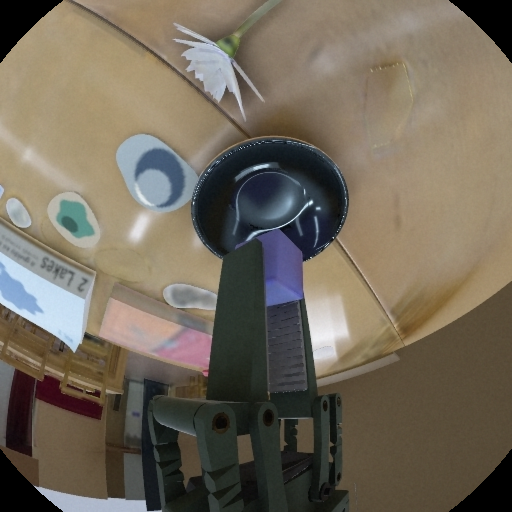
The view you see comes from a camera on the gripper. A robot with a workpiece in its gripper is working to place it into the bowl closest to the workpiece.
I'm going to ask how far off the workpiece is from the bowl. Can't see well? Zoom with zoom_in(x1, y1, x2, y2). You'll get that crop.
zoom_in(120, 110, 390, 380)
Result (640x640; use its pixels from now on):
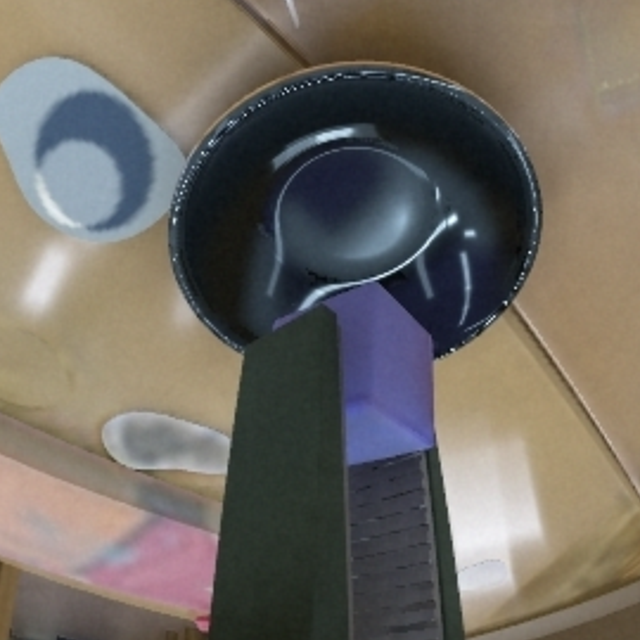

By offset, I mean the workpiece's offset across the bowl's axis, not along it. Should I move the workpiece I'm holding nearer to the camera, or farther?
I should move it nearer.

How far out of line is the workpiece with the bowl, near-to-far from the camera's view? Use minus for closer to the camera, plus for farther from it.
+8.7 mm
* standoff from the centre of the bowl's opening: 16.2 mm

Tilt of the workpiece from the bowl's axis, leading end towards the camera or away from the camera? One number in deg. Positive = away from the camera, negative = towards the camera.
-9.5

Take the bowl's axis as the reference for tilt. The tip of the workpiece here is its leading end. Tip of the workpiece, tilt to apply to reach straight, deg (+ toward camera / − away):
-9.5°
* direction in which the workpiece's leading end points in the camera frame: [0.08, -0.85, 0.53]
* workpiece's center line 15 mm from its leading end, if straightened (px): (362, 375)

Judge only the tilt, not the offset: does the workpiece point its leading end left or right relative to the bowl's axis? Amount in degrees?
9.6° right

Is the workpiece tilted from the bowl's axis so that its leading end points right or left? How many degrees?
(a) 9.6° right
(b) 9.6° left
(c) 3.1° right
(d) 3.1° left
a
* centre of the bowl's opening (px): (361, 258)
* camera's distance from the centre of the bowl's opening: 13.5 cm
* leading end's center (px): (355, 328)
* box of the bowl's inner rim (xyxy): [179, 81, 531, 376]
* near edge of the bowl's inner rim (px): (333, 82)
